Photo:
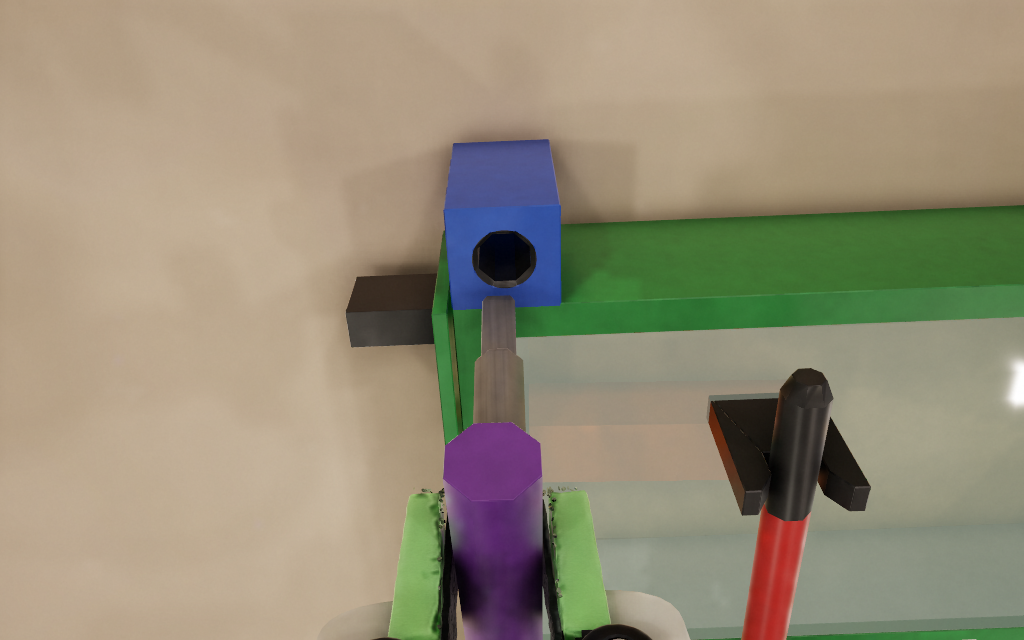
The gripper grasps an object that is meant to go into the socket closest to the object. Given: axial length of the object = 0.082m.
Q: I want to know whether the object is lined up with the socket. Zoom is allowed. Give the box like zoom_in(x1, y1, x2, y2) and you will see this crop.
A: zoom_in(380, 210, 630, 460)
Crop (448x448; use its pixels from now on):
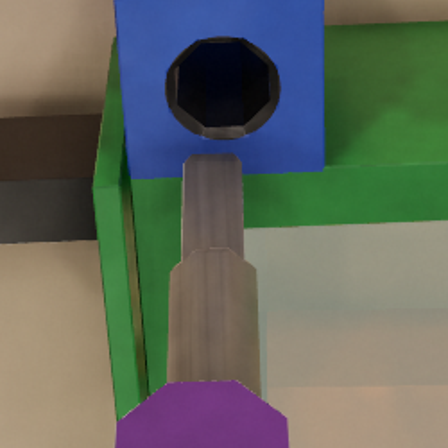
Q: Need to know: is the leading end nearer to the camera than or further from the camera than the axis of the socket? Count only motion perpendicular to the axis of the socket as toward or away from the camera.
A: Further
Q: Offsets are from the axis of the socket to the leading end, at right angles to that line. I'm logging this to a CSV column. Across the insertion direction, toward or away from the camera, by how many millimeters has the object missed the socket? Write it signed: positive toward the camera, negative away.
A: -10
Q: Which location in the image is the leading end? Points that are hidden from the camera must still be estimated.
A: (213, 169)
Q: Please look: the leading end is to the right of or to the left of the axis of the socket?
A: Left
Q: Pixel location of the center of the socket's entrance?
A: (222, 89)
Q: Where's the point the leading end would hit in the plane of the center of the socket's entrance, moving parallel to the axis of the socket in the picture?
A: (213, 153)
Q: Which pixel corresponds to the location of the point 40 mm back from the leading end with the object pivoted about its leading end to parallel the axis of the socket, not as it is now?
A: (214, 341)
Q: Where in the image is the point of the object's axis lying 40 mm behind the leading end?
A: (214, 393)
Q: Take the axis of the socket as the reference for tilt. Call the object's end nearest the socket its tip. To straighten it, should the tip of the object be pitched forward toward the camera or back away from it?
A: The tip should be pitched back away from the camera.
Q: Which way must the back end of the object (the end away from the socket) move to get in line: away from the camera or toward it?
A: Toward it
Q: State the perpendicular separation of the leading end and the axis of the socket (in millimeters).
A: 10 mm
